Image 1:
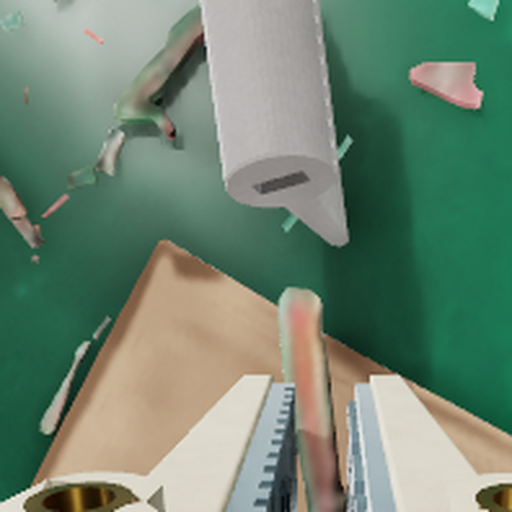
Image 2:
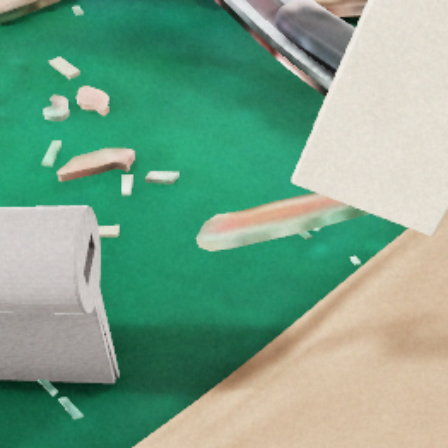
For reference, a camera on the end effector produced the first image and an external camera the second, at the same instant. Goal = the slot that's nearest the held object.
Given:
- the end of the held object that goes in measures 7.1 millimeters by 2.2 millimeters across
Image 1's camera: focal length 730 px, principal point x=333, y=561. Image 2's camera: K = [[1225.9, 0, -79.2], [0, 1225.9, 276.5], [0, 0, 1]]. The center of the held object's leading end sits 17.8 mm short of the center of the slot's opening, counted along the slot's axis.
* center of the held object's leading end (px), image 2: x=198, y=238
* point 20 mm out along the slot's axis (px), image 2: x=213, y=259

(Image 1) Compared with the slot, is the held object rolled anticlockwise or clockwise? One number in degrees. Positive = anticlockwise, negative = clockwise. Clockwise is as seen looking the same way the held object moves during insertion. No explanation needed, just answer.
-9

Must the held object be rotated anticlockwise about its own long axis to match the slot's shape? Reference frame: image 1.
yes

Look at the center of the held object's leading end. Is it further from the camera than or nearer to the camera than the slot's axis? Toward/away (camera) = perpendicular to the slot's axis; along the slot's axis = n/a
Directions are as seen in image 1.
nearer

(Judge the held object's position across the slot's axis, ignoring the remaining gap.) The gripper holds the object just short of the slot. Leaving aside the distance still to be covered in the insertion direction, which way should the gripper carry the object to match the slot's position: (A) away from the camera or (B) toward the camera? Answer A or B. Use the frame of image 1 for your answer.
A
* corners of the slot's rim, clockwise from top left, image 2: x=91, y=232, x=95, y=247, x=87, y=288, x=83, y=272
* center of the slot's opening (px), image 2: x=89, y=259
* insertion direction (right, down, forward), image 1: [-0.13, -0.99, -0.06]
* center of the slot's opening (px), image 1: x=281, y=183
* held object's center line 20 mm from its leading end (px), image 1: x=311, y=408
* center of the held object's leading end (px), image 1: x=296, y=289
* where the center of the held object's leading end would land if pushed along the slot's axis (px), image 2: x=86, y=239
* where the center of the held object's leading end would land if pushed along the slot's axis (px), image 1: x=281, y=171
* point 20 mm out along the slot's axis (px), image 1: x=297, y=310

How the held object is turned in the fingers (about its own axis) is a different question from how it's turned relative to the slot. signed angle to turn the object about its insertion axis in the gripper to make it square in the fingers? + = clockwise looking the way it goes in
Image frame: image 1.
+10°

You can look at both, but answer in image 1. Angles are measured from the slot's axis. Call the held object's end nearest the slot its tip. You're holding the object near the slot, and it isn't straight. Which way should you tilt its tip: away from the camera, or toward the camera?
toward

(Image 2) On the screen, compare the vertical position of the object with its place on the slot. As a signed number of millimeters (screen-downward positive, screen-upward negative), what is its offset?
-3.4 mm

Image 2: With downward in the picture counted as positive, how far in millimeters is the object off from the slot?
-3.4 mm
